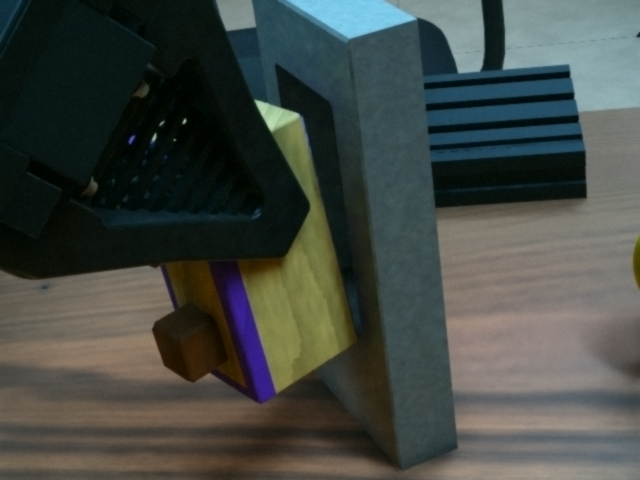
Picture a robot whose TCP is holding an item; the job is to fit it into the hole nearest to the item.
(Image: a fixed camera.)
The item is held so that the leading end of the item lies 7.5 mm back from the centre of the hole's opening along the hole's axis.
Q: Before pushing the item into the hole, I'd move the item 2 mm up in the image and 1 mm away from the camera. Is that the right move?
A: No. Tilt the item's back end 10.0 degrees up in the image and 9.5 degrees away from the camera, pivoting on its leading end. Turn it 3.2 degrees clockwise, as seen from its back end. Then make that move, and slide it straight in.
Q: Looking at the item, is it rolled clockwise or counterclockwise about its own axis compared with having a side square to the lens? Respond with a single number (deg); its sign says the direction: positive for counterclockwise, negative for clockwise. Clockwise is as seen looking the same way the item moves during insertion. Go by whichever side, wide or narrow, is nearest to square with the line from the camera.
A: -30.5
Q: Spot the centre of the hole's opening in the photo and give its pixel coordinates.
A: (318, 201)
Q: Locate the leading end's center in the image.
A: (294, 216)
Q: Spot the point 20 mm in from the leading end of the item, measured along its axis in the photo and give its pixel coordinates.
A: (229, 253)
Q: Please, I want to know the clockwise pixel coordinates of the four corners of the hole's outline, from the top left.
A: (274, 61), (331, 102), (362, 340), (308, 284)
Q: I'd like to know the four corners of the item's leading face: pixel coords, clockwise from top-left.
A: (226, 87), (303, 112), (361, 342), (287, 304)
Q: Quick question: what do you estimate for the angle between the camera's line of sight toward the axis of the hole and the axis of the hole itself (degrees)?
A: 71.1
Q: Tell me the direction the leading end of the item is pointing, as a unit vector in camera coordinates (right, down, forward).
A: [0.77, -0.45, 0.46]
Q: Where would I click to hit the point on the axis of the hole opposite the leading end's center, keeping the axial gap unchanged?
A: (291, 210)
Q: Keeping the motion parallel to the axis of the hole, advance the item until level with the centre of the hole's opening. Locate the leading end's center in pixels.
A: (322, 207)
